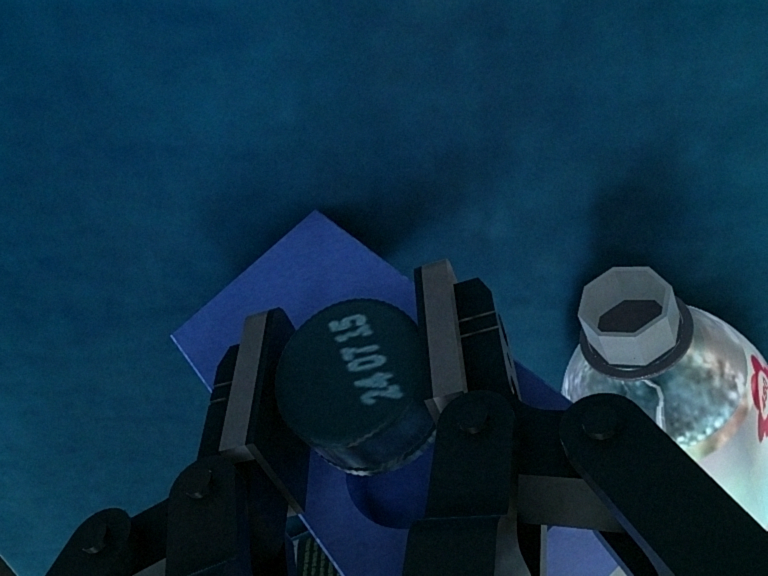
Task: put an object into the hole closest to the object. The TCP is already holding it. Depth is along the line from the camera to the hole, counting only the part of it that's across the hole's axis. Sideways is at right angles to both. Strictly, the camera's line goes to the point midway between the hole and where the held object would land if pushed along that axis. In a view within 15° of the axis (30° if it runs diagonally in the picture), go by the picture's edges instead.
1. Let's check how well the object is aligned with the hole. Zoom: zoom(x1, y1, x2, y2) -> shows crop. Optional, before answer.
zoom(260, 266, 570, 576)
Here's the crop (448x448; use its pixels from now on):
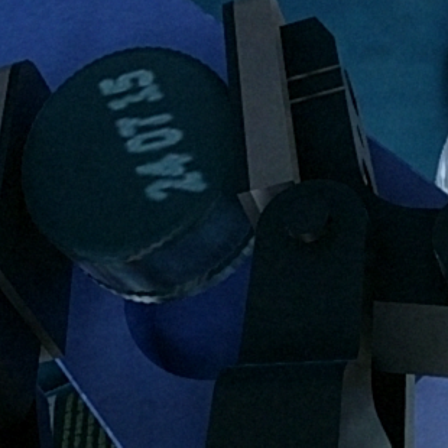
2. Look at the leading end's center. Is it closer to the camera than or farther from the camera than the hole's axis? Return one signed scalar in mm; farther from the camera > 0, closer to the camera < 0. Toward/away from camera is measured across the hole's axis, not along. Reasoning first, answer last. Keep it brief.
Leading end at (169, 193), hole at (229, 266)
Gap along the axis ≈ 13.1 mm
Pushed straight in, it lands at (207, 240)
Its miss has a component of 34.5 px farther from the camera
Scale that way ≈ 5.44 px/mm
Offset = 34.5 / 5.44 = 6.3 mm
Answer: 6.3
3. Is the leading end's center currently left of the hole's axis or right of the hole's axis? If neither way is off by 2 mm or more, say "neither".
neither
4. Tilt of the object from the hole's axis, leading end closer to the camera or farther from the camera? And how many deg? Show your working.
Leading end at (169, 193)
10 mm back along its center line: (145, 167)
If it were straight, that would be at (136, 154)
The difference has a component of 13.6 px closer to the camera
At about 5.35 px/mm, that's 13.6 / 5.35 = 2.5 mm
Its back end leans asin(2.5 / 10) = 14° that way, so its leading end points farther from the camera
Answer: 14° farther
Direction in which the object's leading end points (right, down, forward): [0.30, 0.47, 0.83]
